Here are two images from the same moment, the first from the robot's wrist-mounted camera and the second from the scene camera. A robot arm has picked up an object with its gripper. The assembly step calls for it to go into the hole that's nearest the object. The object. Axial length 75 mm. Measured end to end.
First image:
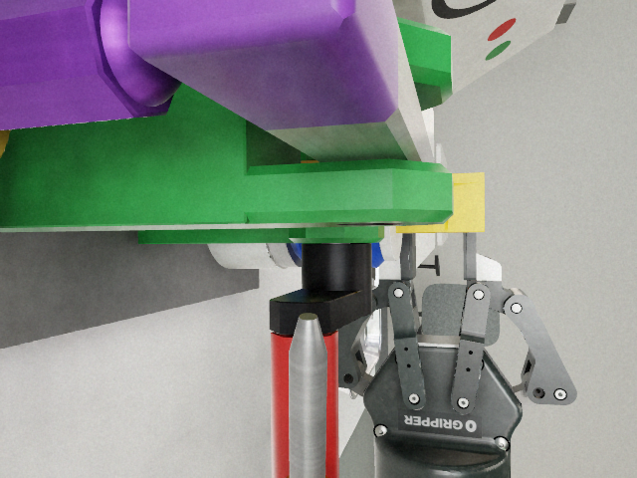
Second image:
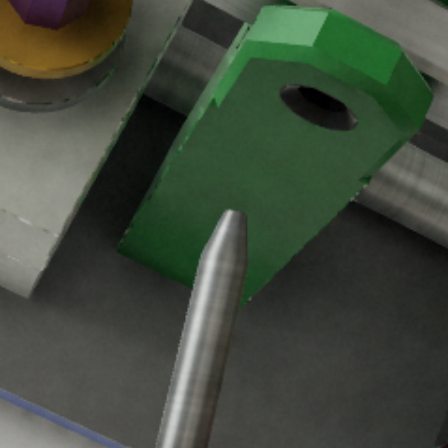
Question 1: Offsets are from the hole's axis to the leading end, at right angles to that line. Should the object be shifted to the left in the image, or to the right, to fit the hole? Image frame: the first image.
It should be shifted to the right.
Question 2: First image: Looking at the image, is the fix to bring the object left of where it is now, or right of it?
The fix is to bring it right.
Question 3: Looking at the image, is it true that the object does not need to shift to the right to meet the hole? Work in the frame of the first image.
No
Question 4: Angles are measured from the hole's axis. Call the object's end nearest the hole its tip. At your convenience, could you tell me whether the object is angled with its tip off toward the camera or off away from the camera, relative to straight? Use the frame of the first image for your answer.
Toward
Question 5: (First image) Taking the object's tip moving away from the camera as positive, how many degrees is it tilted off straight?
-15°
